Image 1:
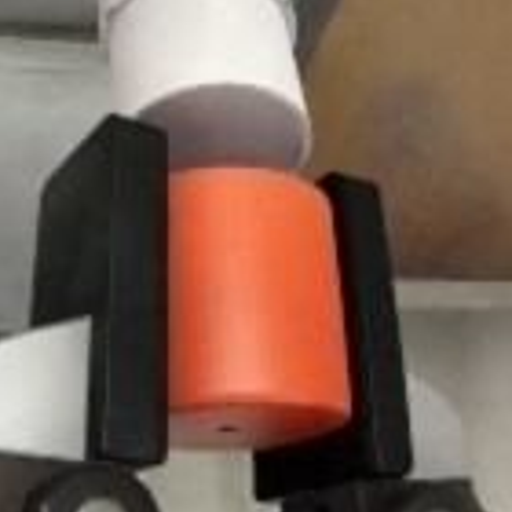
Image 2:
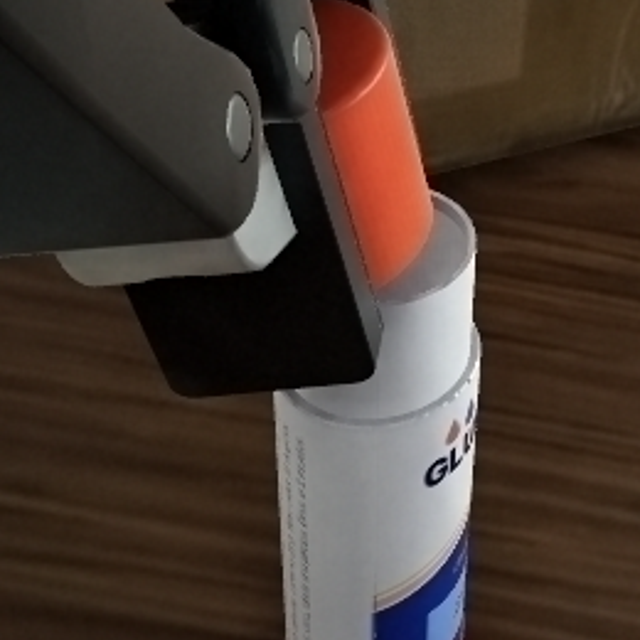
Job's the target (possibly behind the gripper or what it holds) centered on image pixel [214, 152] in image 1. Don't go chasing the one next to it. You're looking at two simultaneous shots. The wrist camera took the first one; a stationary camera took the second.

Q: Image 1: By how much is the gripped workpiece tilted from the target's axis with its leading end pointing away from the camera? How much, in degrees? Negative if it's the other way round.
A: -11
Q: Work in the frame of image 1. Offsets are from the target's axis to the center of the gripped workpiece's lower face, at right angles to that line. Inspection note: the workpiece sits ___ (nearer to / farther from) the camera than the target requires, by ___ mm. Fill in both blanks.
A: Farther from, 7.6 mm
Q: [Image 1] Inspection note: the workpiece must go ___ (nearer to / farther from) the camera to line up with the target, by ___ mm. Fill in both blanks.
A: Nearer to, 7.6 mm
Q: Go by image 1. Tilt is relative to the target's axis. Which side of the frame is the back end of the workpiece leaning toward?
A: Left
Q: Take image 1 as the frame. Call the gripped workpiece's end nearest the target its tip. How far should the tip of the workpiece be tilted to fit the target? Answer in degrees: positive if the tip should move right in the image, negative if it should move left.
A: -4°
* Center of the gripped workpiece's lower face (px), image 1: (218, 219)
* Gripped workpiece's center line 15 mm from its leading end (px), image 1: (224, 337)
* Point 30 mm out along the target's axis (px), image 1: (244, 384)
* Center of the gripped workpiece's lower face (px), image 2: (317, 233)
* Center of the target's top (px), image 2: (380, 240)
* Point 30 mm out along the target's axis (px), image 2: (382, 38)
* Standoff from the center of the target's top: 4.1 mm
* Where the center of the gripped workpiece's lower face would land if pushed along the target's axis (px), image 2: (318, 259)
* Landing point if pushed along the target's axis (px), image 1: (215, 192)
